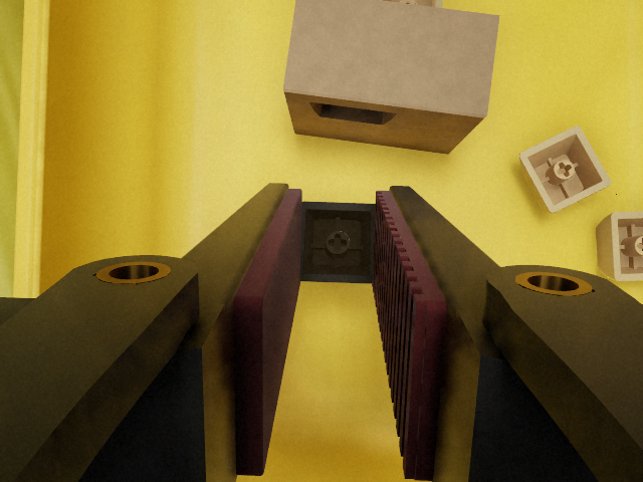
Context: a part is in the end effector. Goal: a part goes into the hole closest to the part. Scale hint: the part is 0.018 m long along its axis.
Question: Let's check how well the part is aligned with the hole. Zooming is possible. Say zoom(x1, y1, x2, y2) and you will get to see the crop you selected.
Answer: zoom(180, 40, 490, 350)
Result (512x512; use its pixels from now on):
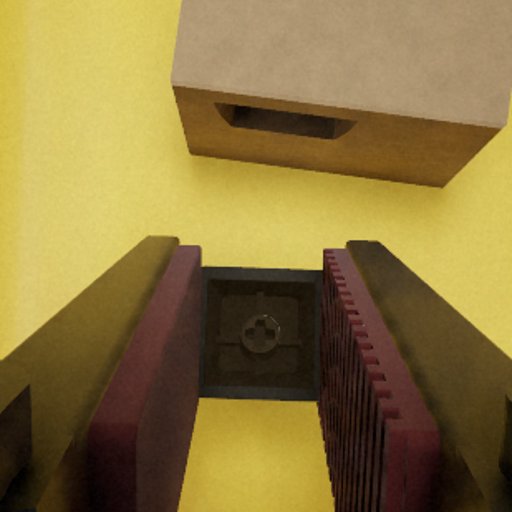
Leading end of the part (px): (261, 276)
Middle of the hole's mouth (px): (284, 122)
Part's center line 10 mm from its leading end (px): (259, 346)
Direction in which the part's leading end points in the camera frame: [0.03, -0.97, 0.24]
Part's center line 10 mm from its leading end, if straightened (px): (251, 347)
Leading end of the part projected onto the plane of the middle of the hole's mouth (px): (282, 122)

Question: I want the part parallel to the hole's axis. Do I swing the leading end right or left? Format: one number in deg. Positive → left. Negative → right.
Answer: -6

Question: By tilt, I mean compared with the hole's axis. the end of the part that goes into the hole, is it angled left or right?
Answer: left

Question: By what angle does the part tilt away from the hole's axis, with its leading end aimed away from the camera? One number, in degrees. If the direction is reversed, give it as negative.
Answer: +11

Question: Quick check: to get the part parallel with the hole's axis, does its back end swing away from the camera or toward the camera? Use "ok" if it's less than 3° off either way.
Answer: Away

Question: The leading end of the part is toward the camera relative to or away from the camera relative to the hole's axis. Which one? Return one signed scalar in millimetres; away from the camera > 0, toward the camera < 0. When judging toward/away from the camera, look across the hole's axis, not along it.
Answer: 0
